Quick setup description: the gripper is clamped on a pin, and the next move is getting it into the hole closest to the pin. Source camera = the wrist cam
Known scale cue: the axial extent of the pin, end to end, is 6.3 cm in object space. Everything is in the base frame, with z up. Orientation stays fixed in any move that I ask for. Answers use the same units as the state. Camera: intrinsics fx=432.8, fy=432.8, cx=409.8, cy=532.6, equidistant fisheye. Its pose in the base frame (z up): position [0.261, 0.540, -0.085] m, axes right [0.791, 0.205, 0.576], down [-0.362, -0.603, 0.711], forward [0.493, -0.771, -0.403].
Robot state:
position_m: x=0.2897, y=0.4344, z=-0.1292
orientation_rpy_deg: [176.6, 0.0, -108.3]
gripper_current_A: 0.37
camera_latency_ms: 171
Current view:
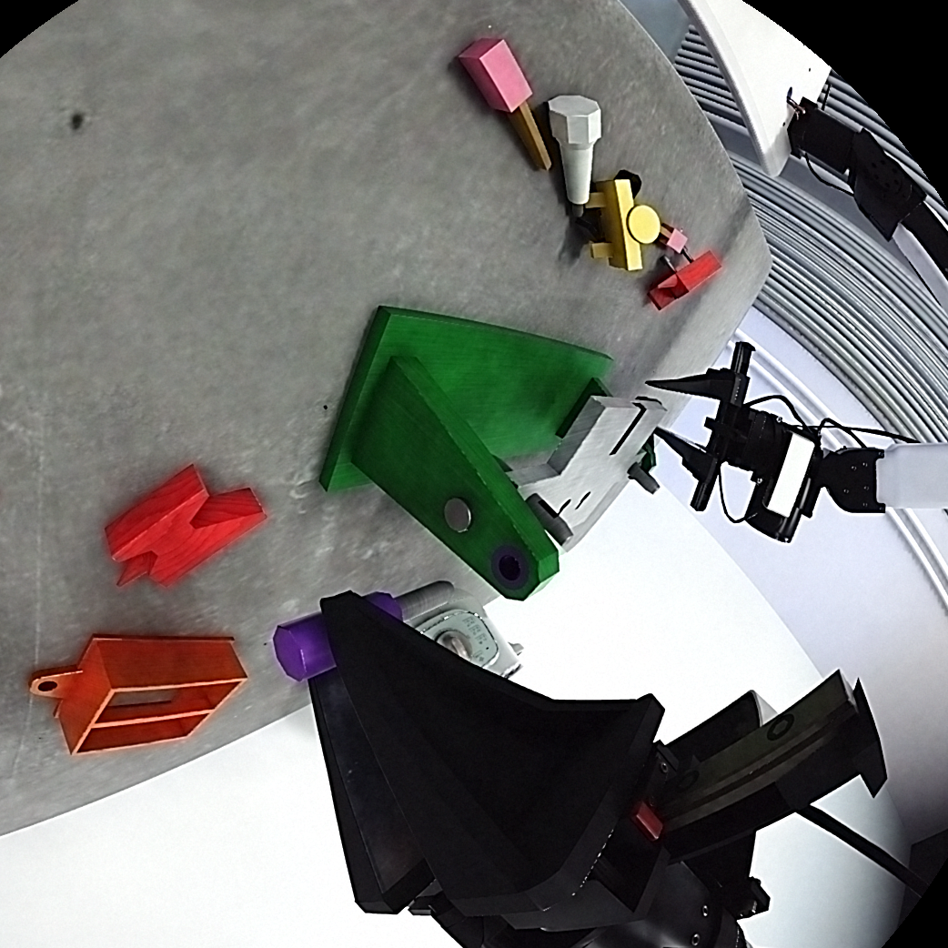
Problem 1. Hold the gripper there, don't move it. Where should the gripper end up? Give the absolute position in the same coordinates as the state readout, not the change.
x=0.2897, y=0.4344, z=-0.1292
